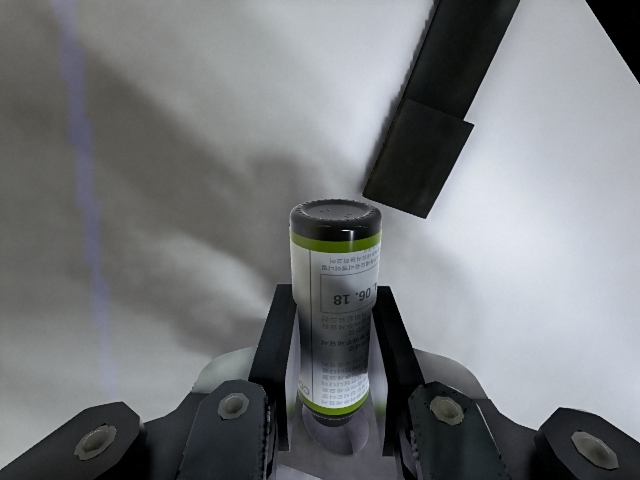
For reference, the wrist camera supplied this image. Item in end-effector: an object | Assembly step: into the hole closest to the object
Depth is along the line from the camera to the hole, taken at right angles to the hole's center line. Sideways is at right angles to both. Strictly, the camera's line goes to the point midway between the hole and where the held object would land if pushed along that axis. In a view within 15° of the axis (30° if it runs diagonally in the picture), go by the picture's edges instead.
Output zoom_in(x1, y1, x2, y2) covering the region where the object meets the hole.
zoom_in(220, 120, 580, 480)
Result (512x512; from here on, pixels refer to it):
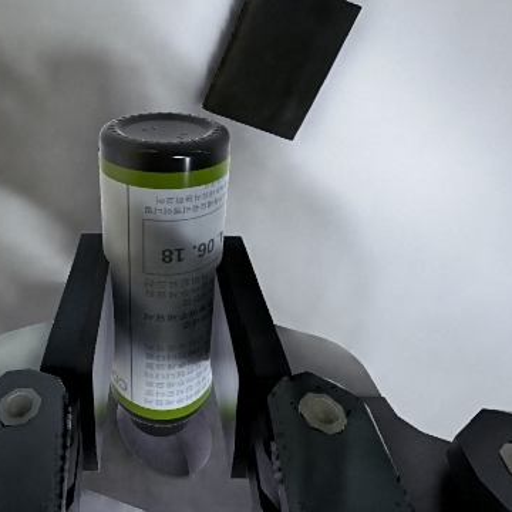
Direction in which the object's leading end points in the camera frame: [0.00, 0.93, 0.38]
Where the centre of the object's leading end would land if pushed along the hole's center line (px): (152,419)
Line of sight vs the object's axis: 39°
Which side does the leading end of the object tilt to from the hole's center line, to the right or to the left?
Right
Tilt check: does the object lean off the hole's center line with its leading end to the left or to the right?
Right
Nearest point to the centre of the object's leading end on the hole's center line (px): (172,408)
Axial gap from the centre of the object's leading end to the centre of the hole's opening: 5 mm
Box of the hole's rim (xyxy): [117, 378, 211, 476]
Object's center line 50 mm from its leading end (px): (162,223)
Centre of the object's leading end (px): (160,404)
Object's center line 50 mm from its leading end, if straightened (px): (245,238)
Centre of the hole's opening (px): (164,422)
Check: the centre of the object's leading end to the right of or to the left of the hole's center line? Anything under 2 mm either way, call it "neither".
Left
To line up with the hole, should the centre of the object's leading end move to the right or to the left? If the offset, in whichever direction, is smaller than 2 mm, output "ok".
Right
